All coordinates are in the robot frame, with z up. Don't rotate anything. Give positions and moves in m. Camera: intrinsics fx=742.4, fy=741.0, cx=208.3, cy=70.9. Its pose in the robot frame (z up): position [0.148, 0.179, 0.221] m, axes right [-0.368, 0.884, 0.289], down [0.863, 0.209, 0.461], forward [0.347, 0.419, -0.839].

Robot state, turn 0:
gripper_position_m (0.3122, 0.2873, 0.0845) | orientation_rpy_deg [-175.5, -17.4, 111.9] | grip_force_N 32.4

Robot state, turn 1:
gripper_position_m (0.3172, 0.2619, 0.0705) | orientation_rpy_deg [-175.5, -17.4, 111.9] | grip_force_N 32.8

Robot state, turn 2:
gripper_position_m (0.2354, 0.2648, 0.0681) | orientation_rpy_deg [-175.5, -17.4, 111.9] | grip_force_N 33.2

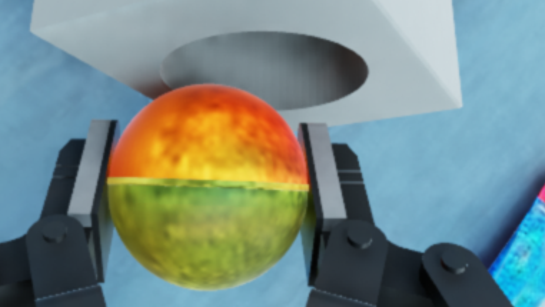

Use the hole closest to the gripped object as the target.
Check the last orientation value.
[-175.5, -17.4, 111.9]

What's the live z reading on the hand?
0.0681
